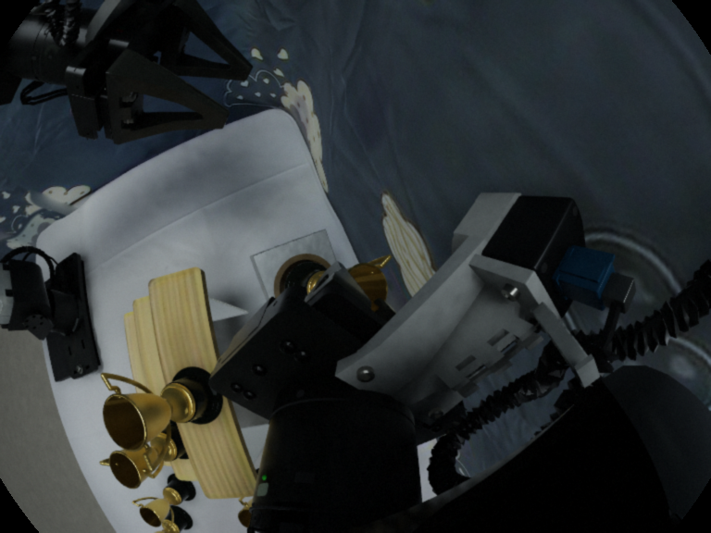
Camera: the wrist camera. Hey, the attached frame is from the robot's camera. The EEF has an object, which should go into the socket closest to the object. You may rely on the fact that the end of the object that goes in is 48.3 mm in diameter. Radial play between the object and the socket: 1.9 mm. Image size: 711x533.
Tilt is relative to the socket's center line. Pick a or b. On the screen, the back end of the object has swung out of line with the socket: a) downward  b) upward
b
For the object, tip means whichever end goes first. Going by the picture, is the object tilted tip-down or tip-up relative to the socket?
tip-down
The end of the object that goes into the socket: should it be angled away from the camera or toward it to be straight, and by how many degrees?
Away from the camera, 2°
